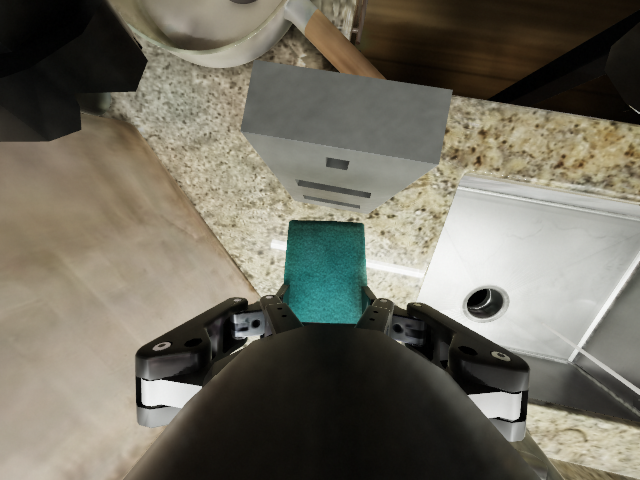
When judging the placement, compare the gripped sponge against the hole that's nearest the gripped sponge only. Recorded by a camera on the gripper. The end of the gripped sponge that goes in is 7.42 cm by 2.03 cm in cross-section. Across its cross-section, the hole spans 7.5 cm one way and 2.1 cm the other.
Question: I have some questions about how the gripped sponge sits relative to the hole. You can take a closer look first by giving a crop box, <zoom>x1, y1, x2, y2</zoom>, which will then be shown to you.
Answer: <zoom>220, 120, 450, 350</zoom>
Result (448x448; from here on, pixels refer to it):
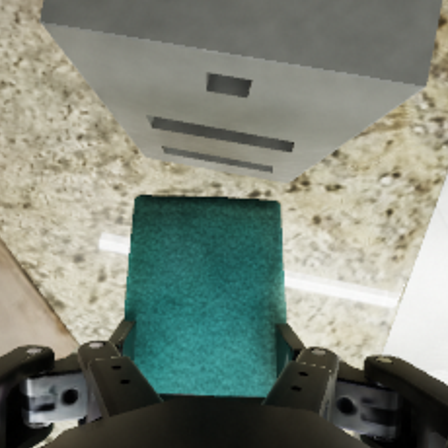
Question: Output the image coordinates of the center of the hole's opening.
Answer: (221, 134)
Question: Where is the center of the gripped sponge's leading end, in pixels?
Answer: (209, 201)
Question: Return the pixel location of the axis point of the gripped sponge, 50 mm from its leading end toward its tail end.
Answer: (207, 303)
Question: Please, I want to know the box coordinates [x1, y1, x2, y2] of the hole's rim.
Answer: [146, 116, 294, 152]
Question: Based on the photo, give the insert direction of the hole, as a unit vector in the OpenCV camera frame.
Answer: [0.19, -0.98, 0.01]
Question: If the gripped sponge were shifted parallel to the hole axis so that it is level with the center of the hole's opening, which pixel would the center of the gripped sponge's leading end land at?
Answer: (221, 135)
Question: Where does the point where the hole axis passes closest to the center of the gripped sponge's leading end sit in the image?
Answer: (209, 201)
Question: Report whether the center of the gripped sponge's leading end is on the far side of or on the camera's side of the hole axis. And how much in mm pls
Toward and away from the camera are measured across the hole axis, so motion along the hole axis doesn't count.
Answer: Can't tell exactly from this view: probably between 12.0 mm to the camera's side and 3.0 mm to the far side. A closer look or another angle would help.
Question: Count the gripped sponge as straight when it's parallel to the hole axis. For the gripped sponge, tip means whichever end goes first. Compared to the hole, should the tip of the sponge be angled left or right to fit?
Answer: Right.
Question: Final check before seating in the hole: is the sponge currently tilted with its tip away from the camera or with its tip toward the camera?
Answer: It is tilted with its tip 14.8° away from the camera.
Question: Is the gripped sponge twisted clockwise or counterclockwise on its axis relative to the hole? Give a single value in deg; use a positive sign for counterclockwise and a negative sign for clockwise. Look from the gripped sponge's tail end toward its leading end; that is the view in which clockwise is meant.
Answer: -0.4
